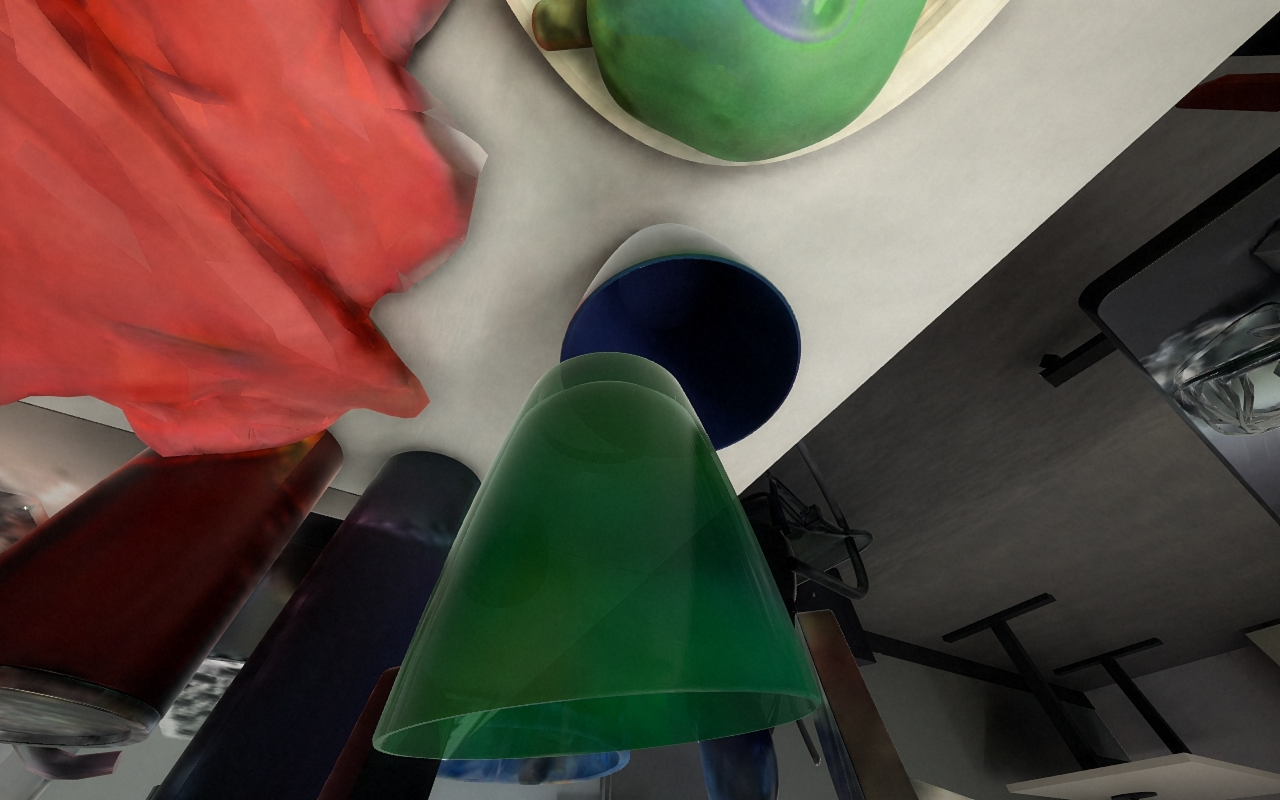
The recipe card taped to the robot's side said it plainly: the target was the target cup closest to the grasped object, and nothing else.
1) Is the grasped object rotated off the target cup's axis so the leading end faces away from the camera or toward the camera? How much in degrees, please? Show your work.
If it were straight, the grasped object would be seen about 40° from end-on
It's seen about 47° from end-on
Its rear end leans 47 - 40 = 7° away from the camera, so its leading end points toward the camera
=> toward, 7°
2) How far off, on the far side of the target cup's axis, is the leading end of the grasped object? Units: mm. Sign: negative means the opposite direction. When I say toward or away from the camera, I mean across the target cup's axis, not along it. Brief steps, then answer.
Leading end at x=607, y=411, target cup at x=680, y=373
Gap along the axis ≈ 8.0 mm
Pushed straight in, it lands at x=609, y=395
Its miss has a component of 19.5 px away from the camera
Scale that way ≈ 2.4 px/mm
Offset = 19.5 / 2.4 = 8.1 mm
=> 8.1
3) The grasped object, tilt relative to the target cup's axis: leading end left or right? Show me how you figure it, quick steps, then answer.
Leading end at x=607, y=411
50 mm back along its center line: x=612, y=562
If it were straight, that would be at x=598, y=551
The difference has a component of 12.1 px right
At about 4.24 px/mm, that's 12.1 / 4.24 = 2.9 mm
Its rear end leans asin(2.9 / 50) = 3° that way, so its leading end points left
=> left
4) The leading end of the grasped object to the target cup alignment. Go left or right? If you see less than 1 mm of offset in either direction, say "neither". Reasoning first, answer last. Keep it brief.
Leading end at x=607, y=411, target cup at x=680, y=373
Gap along the axis ≈ 8.0 mm
Pushed straight in, it lands at x=609, y=395
Its miss has a component of 72.1 px left
Scale that way ≈ 2.98 px/mm
Offset = 72.1 / 2.98 = 24.2 mm
=> right
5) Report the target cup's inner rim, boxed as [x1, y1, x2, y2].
[565, 259, 797, 453]
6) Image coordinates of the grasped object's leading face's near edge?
x=600, y=349
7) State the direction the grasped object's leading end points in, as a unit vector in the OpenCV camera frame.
[-0.08, -0.71, 0.70]
